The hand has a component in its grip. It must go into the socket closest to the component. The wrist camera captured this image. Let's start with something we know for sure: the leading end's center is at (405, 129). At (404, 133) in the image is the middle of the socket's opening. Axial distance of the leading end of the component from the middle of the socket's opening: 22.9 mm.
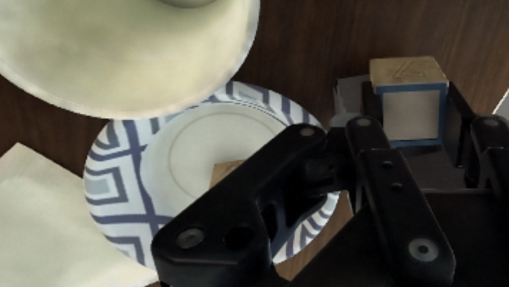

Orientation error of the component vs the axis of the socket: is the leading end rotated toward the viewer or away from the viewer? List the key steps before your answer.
Leading end at (405, 129)
30 mm back along its center line: (406, 69)
If it were straight, that would be at (408, 79)
The difference has a component of 11.9 px away from the viewer
At about 1.48 px/mm, that's 11.9 / 1.48 = 8.0 mm
Its back end leans asin(8.0 / 30) = 15° that way, so its leading end points toward the viewer
Answer: toward
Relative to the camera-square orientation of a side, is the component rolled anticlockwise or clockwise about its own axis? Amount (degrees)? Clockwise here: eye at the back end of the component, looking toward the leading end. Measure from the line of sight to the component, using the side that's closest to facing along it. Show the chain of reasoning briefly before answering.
Across its leading end, its midline runs from (373, 131) to (438, 127)
Square to the camera, that would run from (373, 128) to (439, 130)
So it's rolled about 10° anticlockwise
Answer: anticlockwise, 10°
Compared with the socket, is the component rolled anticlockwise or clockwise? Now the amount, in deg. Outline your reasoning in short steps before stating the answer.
Across its leading end, its midline runs from (373, 131) to (438, 127)
Matched to the socket, that would run from (373, 133) to (436, 125)
So it's rolled about 9° clockwise
Answer: clockwise, 9°
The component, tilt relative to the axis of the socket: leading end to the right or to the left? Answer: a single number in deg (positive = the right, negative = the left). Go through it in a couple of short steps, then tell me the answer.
Leading end at (405, 129)
30 mm back along its center line: (406, 69)
If it were straight, that would be at (408, 79)
The difference has a component of 2.5 px to the left
At about 2.4 px/mm, that's 2.5 / 2.4 = 1.0 mm
Its back end leans asin(1.0 / 30) = 2° that way, so its leading end points to the right
Answer: 2
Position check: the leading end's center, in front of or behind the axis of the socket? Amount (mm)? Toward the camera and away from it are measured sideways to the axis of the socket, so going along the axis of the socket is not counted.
in front, 18.8 mm
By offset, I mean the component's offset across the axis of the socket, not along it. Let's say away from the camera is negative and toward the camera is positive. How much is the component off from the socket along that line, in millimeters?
+18.8 mm
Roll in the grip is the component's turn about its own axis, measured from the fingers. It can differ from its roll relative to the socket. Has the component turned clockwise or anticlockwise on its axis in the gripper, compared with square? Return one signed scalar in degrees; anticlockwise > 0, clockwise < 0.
1
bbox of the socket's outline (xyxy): [367, 107, 445, 162]
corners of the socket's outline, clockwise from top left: (367, 117), (423, 107), (445, 150), (383, 162)
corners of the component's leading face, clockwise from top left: (370, 115), (431, 112), (446, 146), (375, 149)
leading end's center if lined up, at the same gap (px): (406, 101)
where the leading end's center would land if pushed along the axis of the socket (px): (403, 160)
